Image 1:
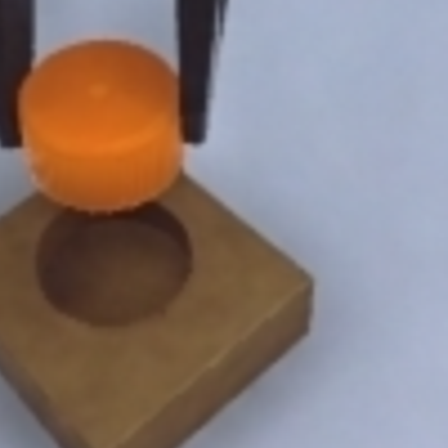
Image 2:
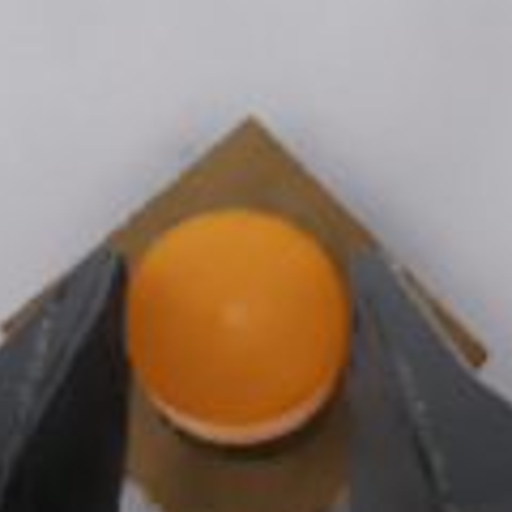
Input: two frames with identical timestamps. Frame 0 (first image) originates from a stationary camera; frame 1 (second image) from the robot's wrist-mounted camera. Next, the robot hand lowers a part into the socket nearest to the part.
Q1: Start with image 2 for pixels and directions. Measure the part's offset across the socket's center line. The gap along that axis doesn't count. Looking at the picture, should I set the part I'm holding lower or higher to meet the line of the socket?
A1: higher
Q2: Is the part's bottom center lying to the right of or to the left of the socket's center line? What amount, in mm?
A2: Left, 0.8 mm
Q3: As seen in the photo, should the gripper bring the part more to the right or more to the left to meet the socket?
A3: It should bring it more to the right.
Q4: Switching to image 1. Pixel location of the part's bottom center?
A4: (105, 149)
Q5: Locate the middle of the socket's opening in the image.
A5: (112, 255)
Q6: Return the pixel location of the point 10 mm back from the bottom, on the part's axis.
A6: (99, 95)
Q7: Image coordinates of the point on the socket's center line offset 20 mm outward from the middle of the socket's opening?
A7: (98, 167)
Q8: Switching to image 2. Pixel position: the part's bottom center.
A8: (237, 338)
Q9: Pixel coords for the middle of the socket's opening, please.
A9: (247, 361)
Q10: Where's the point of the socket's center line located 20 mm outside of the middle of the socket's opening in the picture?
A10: (246, 319)
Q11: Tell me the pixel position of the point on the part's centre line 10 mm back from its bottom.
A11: (233, 316)
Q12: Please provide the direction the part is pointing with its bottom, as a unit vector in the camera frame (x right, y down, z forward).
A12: [-0.01, 0.47, 0.88]
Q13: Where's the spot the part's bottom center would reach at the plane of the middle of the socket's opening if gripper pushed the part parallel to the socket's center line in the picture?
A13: (240, 380)
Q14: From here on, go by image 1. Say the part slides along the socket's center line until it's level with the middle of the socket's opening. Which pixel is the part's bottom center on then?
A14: (119, 243)
